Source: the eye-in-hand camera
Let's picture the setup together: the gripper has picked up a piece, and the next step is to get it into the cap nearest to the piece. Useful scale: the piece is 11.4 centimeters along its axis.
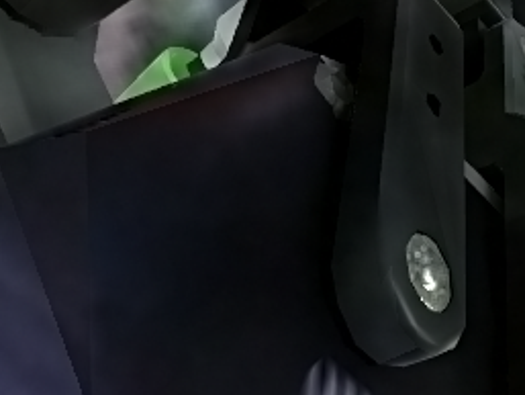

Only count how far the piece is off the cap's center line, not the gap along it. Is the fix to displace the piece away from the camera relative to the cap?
Yes
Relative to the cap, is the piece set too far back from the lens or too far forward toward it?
Too far forward toward the lens, 5.1 mm.
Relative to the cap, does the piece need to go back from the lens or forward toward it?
Back from the lens, 5.1 mm.
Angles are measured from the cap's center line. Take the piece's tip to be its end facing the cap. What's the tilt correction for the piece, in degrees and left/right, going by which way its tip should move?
9° right
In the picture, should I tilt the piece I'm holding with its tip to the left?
No
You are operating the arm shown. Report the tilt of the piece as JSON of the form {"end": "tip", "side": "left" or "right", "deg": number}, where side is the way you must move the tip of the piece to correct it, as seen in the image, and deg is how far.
{"end": "tip", "side": "right", "deg": 9}
